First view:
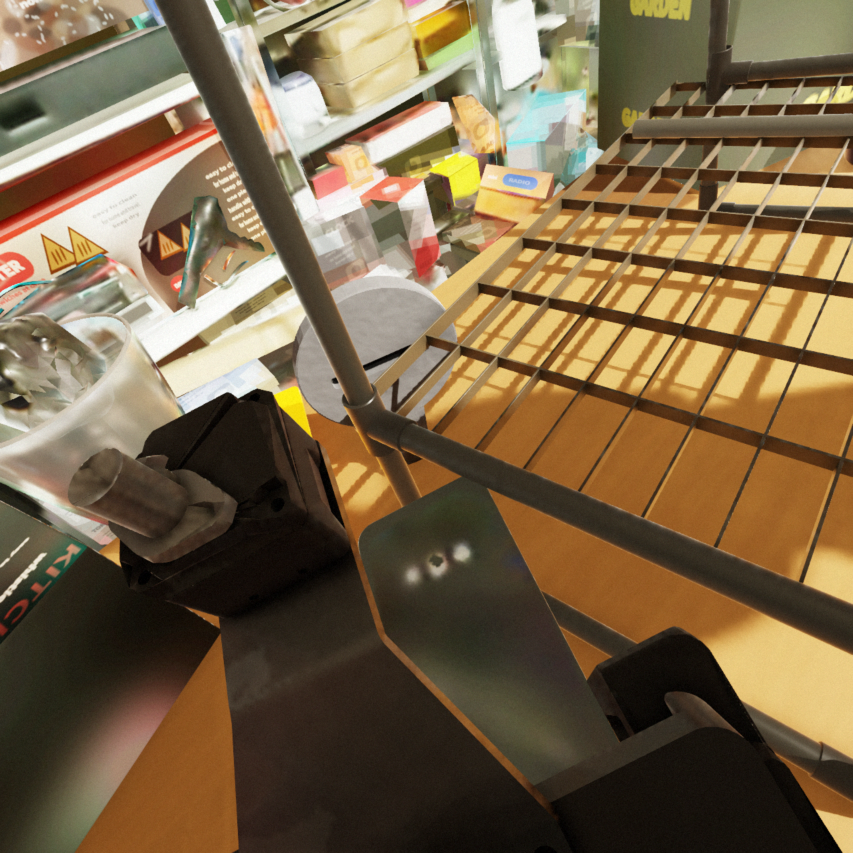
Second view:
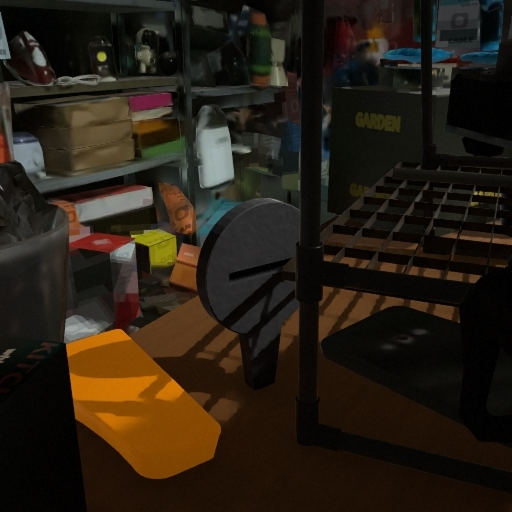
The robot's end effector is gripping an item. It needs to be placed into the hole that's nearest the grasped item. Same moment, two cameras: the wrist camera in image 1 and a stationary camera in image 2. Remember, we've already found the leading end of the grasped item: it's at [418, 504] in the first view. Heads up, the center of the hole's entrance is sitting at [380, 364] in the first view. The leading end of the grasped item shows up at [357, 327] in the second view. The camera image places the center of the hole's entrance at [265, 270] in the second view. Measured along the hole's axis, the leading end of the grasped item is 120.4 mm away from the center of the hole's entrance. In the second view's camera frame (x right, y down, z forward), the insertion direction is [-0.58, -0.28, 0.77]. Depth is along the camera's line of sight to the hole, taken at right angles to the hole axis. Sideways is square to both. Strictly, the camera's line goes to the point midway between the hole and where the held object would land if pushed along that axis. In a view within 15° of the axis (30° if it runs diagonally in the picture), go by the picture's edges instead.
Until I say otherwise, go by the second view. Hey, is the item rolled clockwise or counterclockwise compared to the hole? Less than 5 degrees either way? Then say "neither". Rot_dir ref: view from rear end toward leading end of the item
Counterclockwise
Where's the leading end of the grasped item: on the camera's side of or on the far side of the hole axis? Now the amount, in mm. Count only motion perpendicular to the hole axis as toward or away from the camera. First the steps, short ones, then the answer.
The second view: leading end at [357, 327], hole at [265, 270]
The first view: leading end at [418, 504], hole at [380, 364]
Let g be the gap along the axis, d the offset away from the second view's camera, and s the offset downward in the second view
s ≈ 7.0 mm
In the second view it looks 69.4 mm out along the axis: 0.66 g + 0.75 d - 0.01 s = 69.4
In the first view it looks -14.7 mm across the axis (right is positive): 0.8 d - 0.6 s = -14.7
Solving: g = 120.2 mm, d = -13.1 mm
Final answer: Camera's side, 13.1 mm
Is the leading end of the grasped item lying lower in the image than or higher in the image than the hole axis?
Lower
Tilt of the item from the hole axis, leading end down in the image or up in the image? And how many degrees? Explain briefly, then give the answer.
Leading end at [357, 327]
50 mm back along its center line: [415, 350]
If it were straight, that would be at [418, 359]
The difference has a component of 7.0 px up in the image
At about 1.74 px/mm, that's 7.0 / 1.74 = 4.0 mm
Its rear end leans asin(4.0 / 50) = 5° that way, so its leading end points down in the image
Final answer: Down, 5 degrees
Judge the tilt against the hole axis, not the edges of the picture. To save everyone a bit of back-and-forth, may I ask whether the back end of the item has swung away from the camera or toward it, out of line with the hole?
Toward
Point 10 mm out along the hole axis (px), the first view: [385, 372]
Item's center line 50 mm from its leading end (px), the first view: [446, 584]
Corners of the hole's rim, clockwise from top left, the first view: [330, 379], [426, 337], [429, 349], [335, 390]
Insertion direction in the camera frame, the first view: [-0.34, -0.65, 0.68]
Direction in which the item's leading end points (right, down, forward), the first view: [-0.25, -0.57, 0.78]
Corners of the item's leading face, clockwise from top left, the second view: [319, 339], [390, 304], [392, 317], [321, 352]
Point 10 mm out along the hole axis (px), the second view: [273, 273]
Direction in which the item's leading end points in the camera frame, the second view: [-0.52, -0.15, 0.84]
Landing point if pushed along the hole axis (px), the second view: [250, 272]
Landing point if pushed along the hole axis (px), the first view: [360, 371]
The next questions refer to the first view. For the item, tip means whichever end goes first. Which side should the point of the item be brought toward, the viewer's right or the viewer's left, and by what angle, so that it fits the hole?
The viewer's left, 3°
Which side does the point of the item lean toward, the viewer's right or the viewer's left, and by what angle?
The viewer's right, 3°
